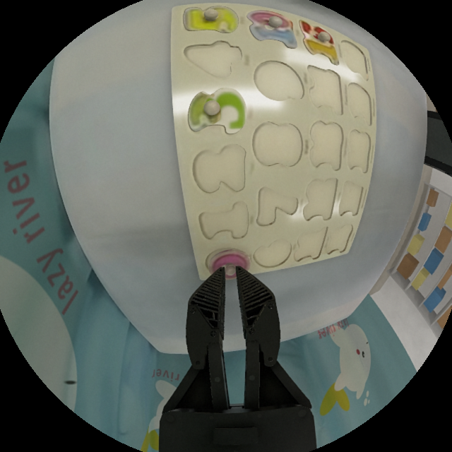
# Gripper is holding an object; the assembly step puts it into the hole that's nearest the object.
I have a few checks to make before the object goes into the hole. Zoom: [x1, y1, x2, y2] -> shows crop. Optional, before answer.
[190, 210, 290, 310]
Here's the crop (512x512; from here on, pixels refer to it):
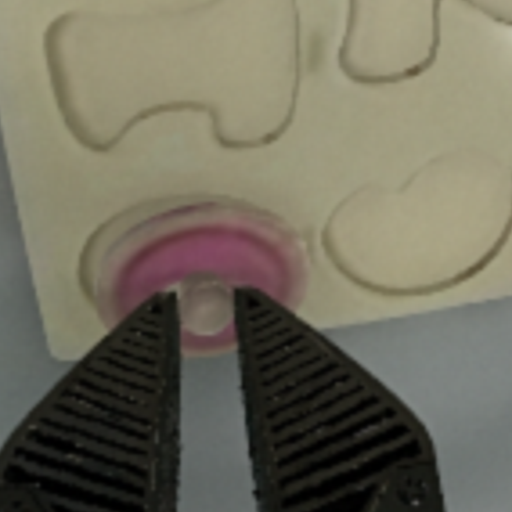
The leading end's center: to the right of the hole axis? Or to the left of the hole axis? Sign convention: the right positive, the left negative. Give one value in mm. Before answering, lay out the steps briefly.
Leading end at (202, 282), hole at (184, 268)
Gap along the axis ≈ 5.3 mm
Pushed straight in, it lands at (199, 265)
Its miss has a component of 15.6 px to the right
Scale that way ≈ 4.7 px/mm
Offset = 15.6 / 4.7 = 3.3 mm
Answer: 3.3
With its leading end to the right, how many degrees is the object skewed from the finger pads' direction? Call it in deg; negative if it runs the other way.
-7
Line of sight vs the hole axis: 43°
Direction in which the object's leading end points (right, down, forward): [-0.14, -0.44, 0.89]
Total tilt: 4°
